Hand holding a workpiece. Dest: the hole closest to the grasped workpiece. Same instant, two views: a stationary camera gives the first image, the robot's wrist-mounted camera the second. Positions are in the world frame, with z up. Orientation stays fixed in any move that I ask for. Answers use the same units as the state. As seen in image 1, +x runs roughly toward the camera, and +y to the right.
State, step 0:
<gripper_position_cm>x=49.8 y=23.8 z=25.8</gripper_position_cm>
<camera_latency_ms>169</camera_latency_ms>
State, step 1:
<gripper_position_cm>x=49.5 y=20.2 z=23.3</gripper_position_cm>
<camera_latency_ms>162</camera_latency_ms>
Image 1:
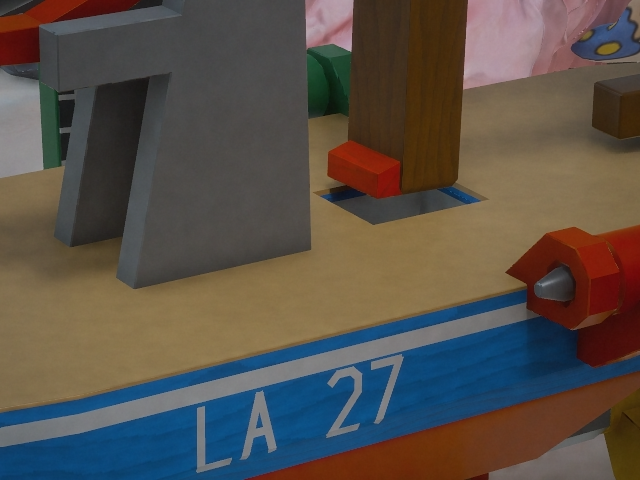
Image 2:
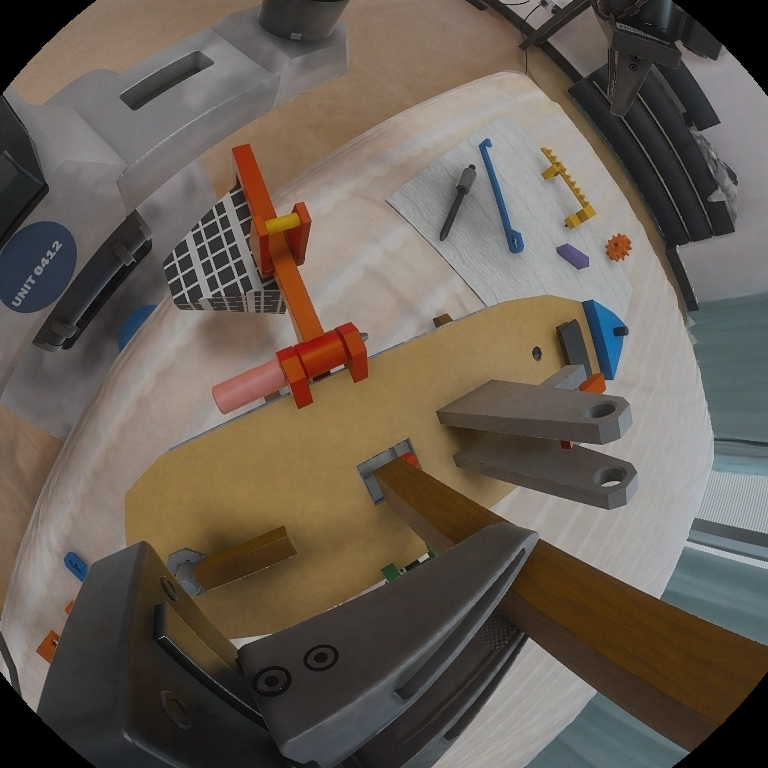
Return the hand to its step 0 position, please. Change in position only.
x=0.3 y=3.6 z=2.5
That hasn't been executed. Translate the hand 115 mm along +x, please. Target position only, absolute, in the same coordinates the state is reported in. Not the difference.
x=61.0 y=20.2 z=23.3
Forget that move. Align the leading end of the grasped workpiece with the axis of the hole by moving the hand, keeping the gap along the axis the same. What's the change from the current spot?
x=0.2 y=0.2 z=0.0
